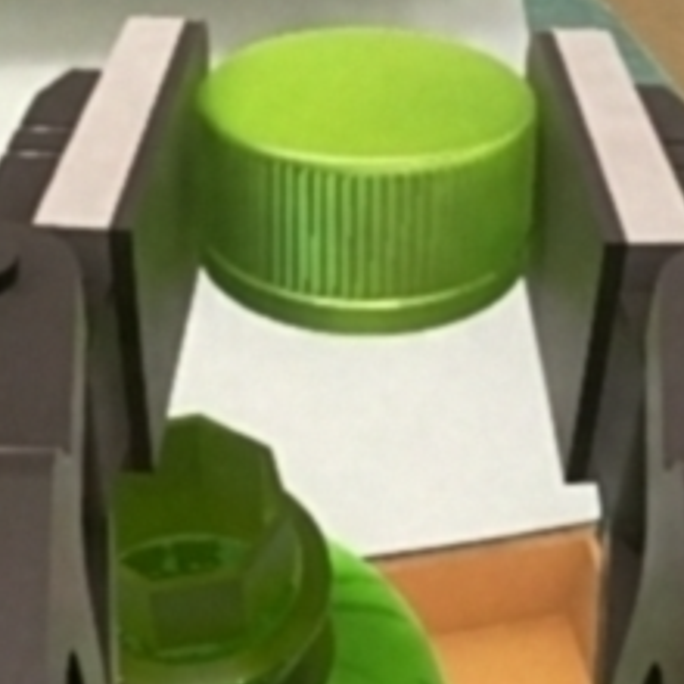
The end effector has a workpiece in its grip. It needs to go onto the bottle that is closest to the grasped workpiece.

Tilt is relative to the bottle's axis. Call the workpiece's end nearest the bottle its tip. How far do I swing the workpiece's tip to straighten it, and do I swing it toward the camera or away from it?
10°, away from the camera
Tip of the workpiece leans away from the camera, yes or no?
No
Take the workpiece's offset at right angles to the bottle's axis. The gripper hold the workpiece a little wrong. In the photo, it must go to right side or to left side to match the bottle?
Left side
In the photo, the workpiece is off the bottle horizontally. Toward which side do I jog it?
The left side
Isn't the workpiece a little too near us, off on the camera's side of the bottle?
No
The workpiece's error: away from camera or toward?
Away from the camera.
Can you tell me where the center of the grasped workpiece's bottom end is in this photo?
(363, 243)
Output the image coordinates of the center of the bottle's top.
(175, 497)
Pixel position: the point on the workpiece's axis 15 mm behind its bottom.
(366, 93)
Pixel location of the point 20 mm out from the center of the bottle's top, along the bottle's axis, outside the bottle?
(160, 370)
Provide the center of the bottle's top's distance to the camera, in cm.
13.2 cm
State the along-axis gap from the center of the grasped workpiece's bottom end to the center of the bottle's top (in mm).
32 mm
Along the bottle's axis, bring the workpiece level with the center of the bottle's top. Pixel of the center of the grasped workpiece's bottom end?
(353, 463)
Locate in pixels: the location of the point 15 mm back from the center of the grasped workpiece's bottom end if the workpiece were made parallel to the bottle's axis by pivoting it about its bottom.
(368, 107)
